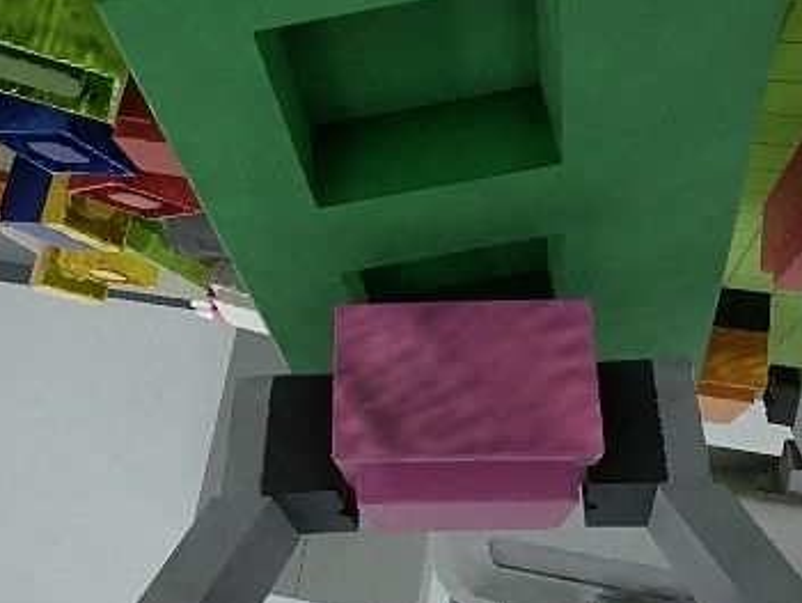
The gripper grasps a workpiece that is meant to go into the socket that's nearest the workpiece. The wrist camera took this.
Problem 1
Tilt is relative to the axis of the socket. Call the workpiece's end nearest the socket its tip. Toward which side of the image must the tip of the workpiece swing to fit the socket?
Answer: Left
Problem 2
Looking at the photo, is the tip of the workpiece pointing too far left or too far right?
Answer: It's pointing too far right.
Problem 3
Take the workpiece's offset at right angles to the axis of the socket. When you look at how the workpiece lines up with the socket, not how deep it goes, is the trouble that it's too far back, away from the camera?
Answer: No
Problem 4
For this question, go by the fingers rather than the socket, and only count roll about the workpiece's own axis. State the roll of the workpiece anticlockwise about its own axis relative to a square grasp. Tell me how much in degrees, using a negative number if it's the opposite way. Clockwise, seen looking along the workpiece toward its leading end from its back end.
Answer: -5
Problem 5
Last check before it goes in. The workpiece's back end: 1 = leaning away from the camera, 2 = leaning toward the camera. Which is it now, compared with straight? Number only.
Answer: 1
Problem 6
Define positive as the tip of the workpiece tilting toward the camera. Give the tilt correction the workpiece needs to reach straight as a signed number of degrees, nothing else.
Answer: -10
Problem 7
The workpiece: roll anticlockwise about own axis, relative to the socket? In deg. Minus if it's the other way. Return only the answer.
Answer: -5
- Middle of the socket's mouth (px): (462, 308)
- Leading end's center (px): (460, 338)
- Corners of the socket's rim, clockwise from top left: (340, 273), (564, 232), (566, 338), (376, 372)
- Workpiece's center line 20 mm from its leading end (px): (465, 487)
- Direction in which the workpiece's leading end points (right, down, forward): [-0.01, -0.90, 0.43]
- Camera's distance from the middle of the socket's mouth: 15.6 cm
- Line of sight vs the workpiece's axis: 73°
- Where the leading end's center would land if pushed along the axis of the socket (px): (448, 267)
